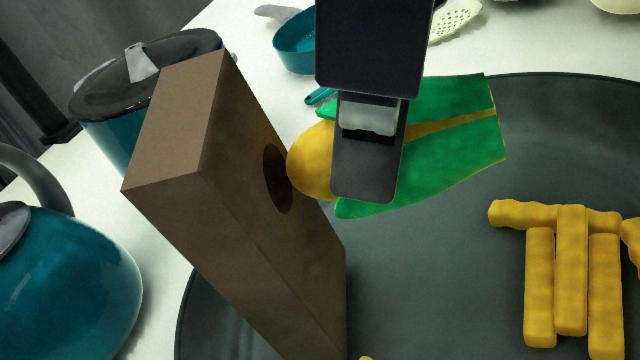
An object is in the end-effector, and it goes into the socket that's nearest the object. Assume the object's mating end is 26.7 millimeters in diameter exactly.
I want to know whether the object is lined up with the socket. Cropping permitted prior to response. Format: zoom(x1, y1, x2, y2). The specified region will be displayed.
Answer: zoom(200, 0, 540, 340)
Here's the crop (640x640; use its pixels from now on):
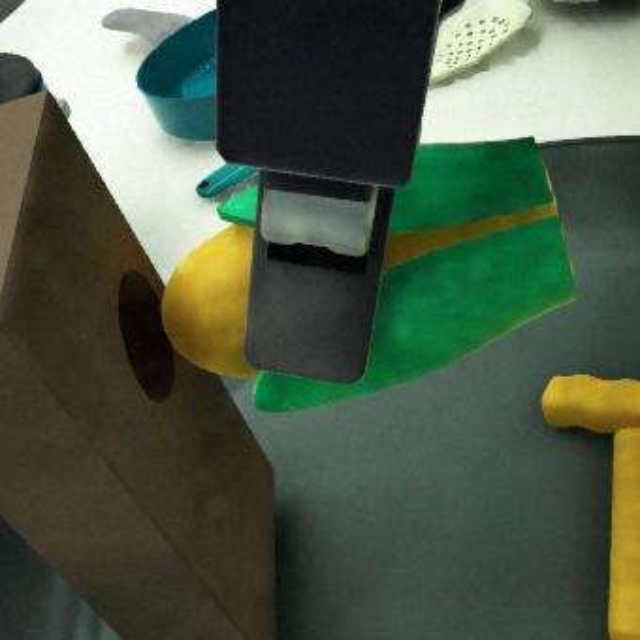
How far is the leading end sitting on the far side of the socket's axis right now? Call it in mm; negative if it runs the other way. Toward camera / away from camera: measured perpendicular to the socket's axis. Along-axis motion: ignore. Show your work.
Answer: Leading end at (166, 326), socket at (147, 336)
Gap along the axis ≈ 3.1 mm
Pushed straight in, it lands at (152, 330)
Its miss has a component of 6.4 px away from the camera
Scale that way ≈ 1.7 px/mm
Offset = 6.4 / 1.7 = 3.8 mm
=> 3.8
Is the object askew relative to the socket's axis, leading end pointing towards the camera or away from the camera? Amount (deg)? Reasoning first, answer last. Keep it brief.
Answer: If it were straight, the object would be seen about 71° from end-on
It's seen about 71° from end-on
Its back end leans 71 - 71 = 0°
=> 0 degrees
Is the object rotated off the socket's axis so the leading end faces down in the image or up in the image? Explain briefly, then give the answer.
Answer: Leading end at (166, 326)
50 mm back along its center line: (405, 252)
If it were straight, that would be at (409, 268)
The difference has a component of 16.1 px up in the image
At about 5.29 px/mm, that's 16.1 / 5.29 = 3.0 mm
Its back end leans asin(3.0 / 50) = 3° that way, so its leading end points down in the image
=> down
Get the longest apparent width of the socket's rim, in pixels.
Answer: 136
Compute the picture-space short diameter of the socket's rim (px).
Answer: 47
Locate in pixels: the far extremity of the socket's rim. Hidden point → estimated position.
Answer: (169, 330)
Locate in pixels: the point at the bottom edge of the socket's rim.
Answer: (164, 403)
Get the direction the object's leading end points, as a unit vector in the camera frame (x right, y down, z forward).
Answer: [-0.92, 0.28, 0.27]
